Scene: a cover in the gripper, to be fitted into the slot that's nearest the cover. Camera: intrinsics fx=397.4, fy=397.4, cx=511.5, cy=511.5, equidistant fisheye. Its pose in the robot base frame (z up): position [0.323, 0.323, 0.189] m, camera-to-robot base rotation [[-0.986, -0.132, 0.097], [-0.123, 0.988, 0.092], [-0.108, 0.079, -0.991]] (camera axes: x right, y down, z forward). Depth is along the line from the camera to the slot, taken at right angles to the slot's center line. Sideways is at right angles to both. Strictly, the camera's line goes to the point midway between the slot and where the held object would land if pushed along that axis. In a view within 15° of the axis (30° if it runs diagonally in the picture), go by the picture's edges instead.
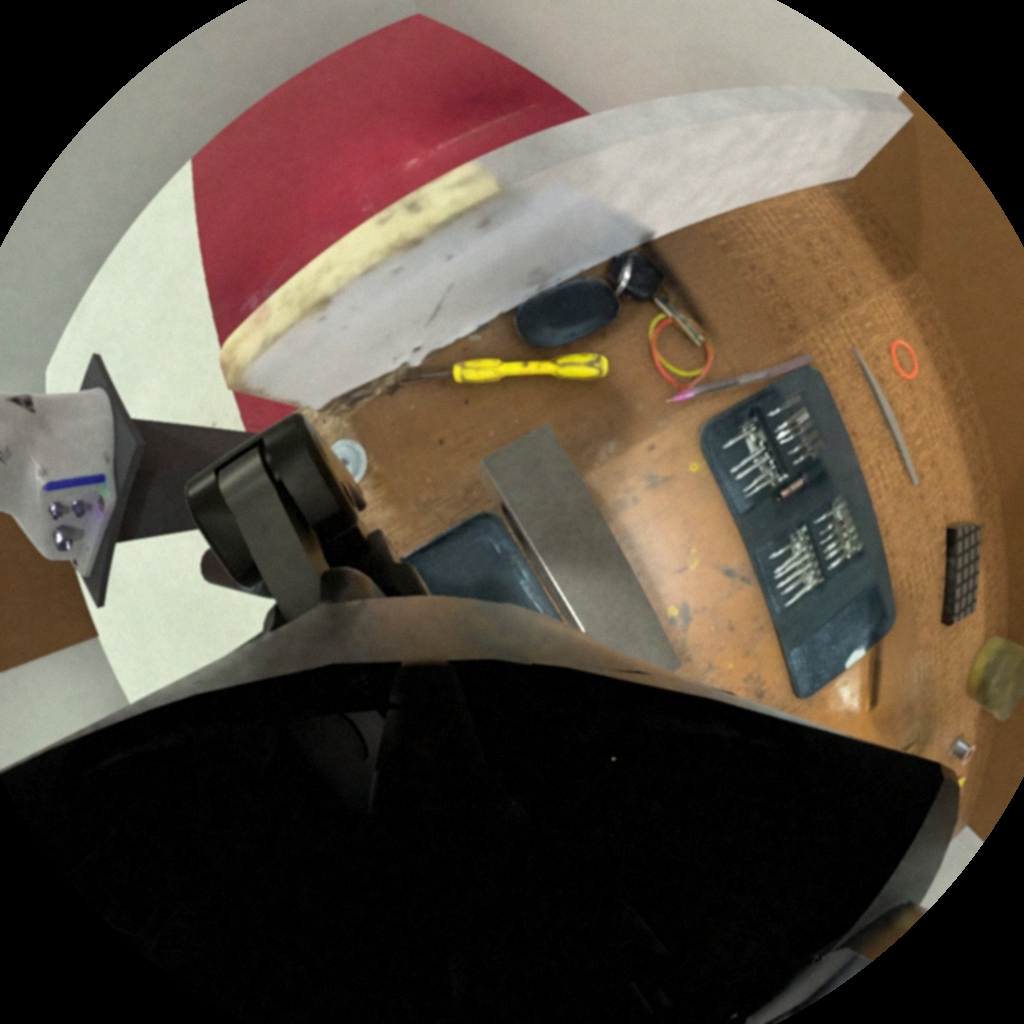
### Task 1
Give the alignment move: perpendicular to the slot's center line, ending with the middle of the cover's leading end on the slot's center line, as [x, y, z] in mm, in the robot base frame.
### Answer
[-2.3, 4.0, -1.7]
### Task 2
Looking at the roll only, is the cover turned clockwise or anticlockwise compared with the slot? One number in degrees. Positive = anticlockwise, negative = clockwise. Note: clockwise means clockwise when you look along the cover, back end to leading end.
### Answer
0
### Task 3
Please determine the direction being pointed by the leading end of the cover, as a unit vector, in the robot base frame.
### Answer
[-0.72, -0.58, -0.38]
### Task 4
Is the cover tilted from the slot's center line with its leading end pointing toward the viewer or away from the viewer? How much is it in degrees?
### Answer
0 degrees
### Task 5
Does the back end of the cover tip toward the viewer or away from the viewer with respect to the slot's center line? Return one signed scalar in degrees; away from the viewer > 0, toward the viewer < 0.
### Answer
0
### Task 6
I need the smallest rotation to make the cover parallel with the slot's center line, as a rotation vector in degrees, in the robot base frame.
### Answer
[0, 0, 0]
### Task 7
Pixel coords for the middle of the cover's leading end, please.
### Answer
(539, 582)
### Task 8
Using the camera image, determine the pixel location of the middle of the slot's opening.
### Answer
(550, 586)
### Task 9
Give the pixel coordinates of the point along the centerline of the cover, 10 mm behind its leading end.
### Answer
(519, 595)
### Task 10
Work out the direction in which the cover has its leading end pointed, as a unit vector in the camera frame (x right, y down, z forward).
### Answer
[0.83, -0.51, 0.25]
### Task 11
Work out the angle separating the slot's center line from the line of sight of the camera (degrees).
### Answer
77
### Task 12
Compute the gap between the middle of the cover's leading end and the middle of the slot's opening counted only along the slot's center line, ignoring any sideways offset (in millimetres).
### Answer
4
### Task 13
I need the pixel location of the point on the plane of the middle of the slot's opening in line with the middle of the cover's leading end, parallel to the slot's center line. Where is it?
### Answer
(545, 577)
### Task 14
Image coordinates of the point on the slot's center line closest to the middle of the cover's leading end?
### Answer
(543, 590)
